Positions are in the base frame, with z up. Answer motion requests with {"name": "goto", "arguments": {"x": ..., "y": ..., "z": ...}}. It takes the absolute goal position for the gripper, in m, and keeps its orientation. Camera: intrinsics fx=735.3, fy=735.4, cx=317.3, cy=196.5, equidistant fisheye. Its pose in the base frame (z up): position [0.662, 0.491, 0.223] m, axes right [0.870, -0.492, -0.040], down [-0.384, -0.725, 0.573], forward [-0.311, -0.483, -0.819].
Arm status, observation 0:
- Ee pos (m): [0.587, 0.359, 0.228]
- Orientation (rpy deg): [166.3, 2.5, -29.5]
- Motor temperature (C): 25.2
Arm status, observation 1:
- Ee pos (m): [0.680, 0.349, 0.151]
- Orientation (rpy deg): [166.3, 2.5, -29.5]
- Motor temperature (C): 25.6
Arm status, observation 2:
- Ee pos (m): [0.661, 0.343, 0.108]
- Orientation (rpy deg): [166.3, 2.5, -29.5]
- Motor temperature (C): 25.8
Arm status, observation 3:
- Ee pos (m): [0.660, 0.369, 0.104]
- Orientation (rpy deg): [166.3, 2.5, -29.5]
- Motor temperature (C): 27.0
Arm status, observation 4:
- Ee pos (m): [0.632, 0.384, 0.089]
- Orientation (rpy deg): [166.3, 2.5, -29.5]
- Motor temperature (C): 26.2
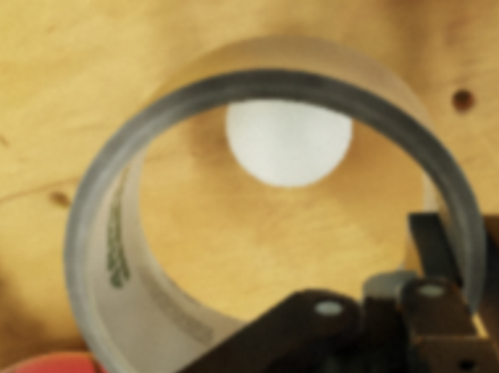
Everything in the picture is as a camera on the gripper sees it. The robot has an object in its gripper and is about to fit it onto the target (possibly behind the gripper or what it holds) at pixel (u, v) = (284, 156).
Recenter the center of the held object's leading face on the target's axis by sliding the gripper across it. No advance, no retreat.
{"name": "goto", "arguments": {"x": 0.632, "y": 0.384, "z": 0.089}}
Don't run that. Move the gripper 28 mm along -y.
{"name": "goto", "arguments": {"x": 0.632, "y": 0.356, "z": 0.089}}
